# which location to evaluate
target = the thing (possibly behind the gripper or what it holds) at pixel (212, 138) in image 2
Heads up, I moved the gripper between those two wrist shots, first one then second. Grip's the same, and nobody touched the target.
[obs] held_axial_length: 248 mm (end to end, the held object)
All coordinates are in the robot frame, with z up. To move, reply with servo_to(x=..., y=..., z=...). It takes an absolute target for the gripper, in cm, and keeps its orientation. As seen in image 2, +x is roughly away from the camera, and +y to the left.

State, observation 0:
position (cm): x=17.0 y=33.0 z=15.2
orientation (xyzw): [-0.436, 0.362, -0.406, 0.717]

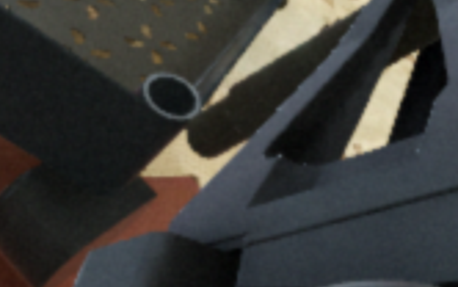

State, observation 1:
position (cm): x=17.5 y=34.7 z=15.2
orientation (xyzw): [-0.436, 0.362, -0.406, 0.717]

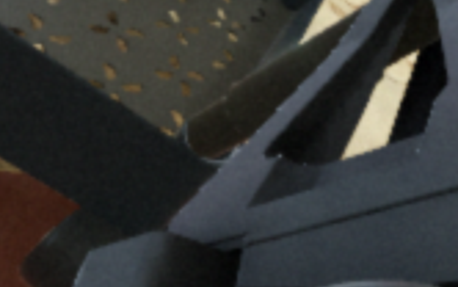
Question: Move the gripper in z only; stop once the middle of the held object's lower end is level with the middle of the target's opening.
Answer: servo_to(x=17.5, y=34.7, z=14.9)

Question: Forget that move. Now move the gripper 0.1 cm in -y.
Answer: servo_to(x=17.5, y=34.6, z=15.2)

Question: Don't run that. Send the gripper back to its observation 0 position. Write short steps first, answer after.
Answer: Now at x=17.5 y=34.7 z=15.2
Move by x=-0.5 y=-1.7 z=0.0
x: 17.5 - 0.5 = 17.0
y: 34.7 - 1.7 = 33.0
z: 15.2 + 0.0 = 15.2
So: servo_to(x=17.0, y=33.0, z=15.2)
